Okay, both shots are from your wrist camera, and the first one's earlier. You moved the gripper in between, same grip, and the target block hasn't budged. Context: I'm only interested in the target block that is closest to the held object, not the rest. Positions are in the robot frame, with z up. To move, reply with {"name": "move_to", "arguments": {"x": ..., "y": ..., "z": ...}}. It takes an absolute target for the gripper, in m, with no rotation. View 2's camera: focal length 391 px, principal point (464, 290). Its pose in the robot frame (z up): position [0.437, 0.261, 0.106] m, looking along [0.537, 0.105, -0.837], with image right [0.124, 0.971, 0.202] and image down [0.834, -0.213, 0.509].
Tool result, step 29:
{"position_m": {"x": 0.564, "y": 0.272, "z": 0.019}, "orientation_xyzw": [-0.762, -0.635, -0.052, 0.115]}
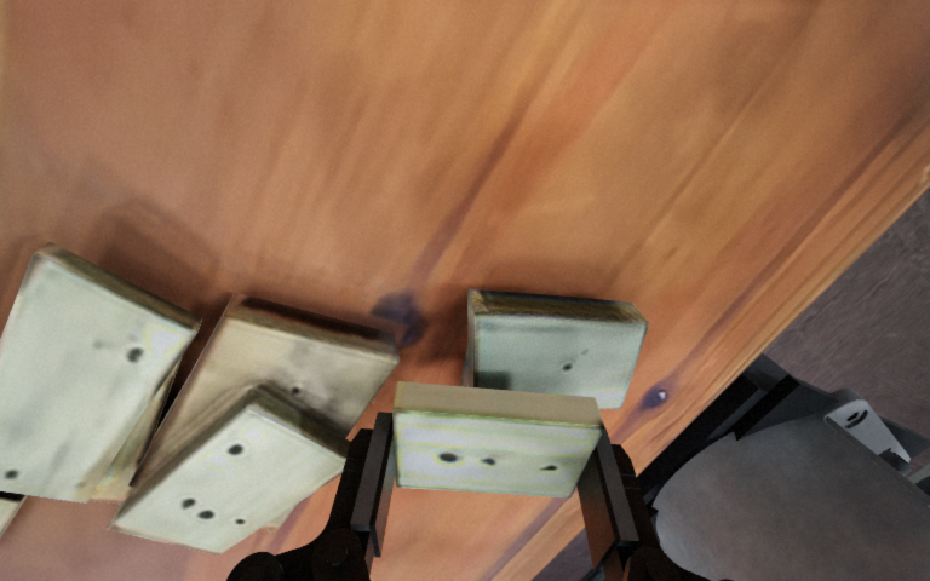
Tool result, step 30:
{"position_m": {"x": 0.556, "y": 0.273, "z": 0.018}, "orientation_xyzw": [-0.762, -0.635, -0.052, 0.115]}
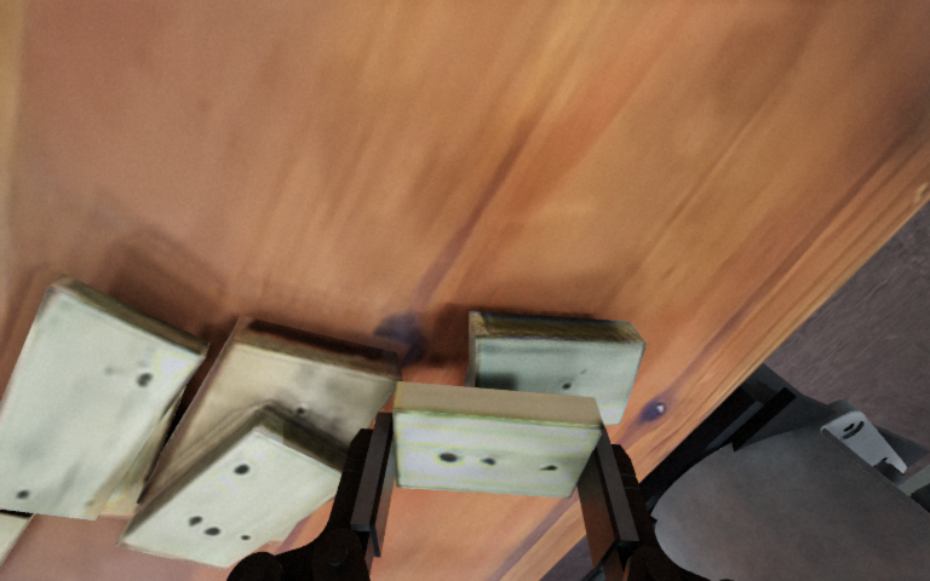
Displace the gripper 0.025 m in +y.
{"name": "move_to", "arguments": {"x": 0.556, "y": 0.298, "z": 0.018}}
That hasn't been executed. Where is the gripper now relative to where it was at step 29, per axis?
{"x": -0.008, "y": 0.001, "z": -0.001}
